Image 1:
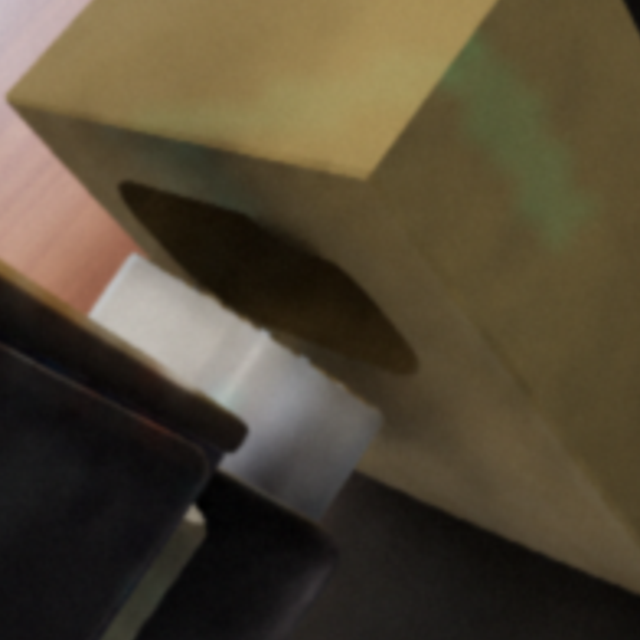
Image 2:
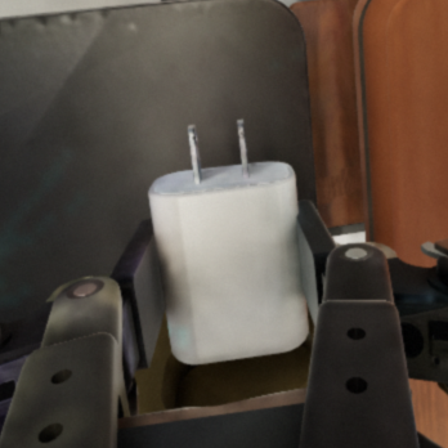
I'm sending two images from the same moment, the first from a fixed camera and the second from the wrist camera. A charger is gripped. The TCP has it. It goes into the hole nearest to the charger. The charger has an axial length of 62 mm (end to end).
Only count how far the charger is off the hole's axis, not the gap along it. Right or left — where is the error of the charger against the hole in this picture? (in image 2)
Right
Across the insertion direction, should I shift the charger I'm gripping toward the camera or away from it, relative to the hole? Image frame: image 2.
I should shift it toward the camera.
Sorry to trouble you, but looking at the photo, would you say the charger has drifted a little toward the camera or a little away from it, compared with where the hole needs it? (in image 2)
away
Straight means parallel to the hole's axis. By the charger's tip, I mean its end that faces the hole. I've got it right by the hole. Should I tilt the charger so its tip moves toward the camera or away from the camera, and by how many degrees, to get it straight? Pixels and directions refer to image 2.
Tip away from the camera, 8°
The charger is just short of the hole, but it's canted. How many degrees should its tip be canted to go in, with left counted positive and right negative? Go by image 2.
-8°
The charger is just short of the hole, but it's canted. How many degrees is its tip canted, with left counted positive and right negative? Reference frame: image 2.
+8°
